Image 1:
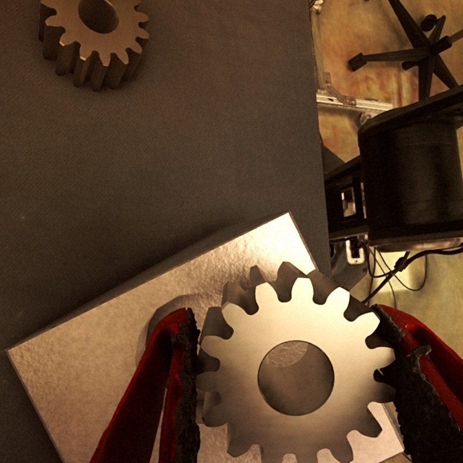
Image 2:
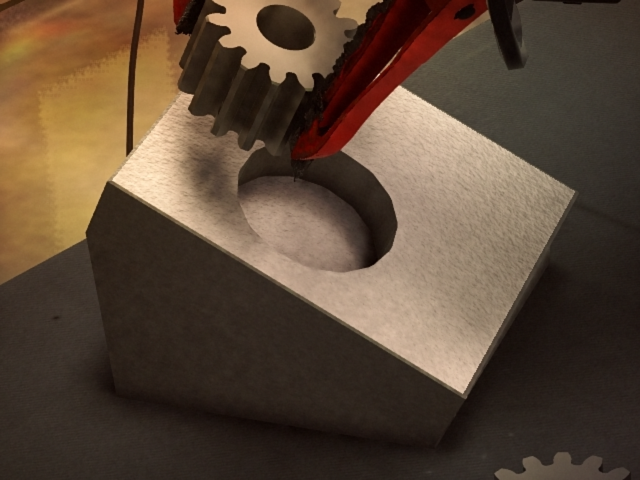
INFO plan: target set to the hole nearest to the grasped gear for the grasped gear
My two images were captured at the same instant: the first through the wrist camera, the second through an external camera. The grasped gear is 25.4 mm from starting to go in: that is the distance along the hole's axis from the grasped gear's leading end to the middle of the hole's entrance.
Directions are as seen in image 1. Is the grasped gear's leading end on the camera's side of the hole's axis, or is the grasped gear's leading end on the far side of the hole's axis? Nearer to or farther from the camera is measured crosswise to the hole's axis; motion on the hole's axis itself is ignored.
camera's side
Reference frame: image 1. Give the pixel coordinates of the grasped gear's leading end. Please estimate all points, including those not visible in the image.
(280, 338)
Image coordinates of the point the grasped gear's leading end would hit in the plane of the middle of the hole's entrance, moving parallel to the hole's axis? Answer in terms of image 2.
(224, 158)
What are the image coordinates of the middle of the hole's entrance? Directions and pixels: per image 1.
(202, 358)
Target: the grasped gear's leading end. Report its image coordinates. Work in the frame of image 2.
(254, 94)
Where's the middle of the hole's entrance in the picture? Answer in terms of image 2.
(317, 204)
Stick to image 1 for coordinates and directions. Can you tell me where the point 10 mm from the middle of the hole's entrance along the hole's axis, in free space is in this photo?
(199, 370)
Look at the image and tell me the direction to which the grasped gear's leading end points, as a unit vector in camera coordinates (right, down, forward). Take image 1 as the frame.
[0.00, -0.04, 1.00]
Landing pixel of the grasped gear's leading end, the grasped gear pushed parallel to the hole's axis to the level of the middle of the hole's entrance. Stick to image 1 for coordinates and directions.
(271, 314)
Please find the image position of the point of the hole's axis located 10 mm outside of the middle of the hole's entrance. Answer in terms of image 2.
(330, 180)
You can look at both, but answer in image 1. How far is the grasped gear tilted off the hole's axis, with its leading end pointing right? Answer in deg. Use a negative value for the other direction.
0
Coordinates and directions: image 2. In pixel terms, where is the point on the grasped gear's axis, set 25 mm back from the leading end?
(285, 27)
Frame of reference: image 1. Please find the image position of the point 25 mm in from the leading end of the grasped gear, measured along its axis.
(295, 377)
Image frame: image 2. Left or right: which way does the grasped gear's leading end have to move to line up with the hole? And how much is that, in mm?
right, 27.7 mm
